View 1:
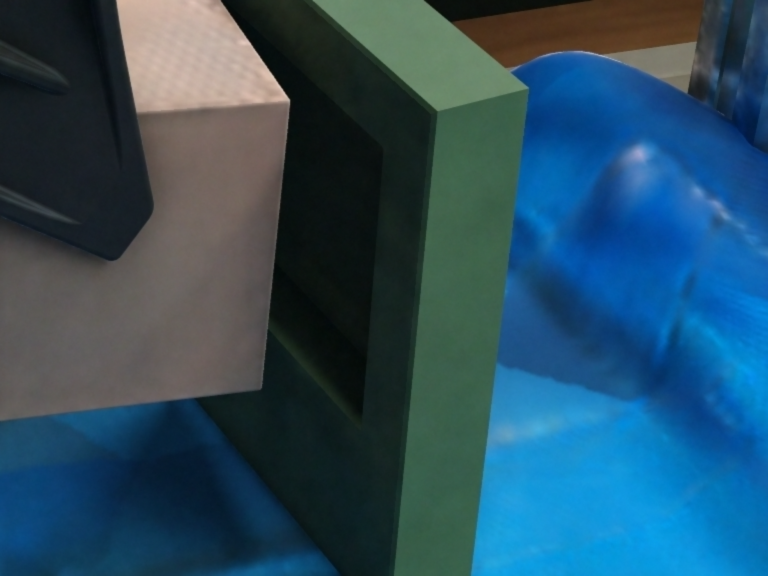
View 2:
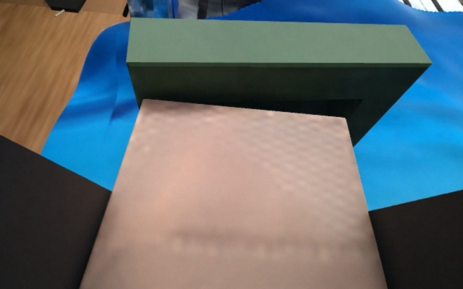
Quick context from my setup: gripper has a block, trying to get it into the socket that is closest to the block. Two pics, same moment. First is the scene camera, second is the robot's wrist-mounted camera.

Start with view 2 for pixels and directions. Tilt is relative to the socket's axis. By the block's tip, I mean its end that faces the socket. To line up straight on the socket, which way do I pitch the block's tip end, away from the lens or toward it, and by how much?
Toward the lens, 6°
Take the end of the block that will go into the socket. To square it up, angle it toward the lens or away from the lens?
Toward the lens
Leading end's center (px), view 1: [226, 170]
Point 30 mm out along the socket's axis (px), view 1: [144, 251]
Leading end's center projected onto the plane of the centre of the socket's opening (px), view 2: [233, 145]
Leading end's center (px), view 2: [235, 162]
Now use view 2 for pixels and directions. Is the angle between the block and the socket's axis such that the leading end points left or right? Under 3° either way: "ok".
Right
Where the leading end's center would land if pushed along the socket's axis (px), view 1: [262, 161]
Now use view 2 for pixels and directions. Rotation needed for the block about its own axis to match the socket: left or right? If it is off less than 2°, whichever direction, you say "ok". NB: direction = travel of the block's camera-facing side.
ok
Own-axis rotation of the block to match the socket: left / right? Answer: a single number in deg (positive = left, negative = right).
-1
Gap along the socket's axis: 7.6 mm
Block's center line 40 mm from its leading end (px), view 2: [229, 281]
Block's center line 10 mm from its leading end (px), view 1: [174, 175]
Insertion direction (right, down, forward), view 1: [0.86, -0.25, 0.45]
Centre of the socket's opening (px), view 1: [290, 212]
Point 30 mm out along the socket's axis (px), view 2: [273, 223]
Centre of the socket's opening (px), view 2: [259, 149]
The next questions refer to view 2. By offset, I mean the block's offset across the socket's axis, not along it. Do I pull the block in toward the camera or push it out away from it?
Push it out away from the camera, 7.3 mm.
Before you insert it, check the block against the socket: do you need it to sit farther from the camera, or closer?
Farther
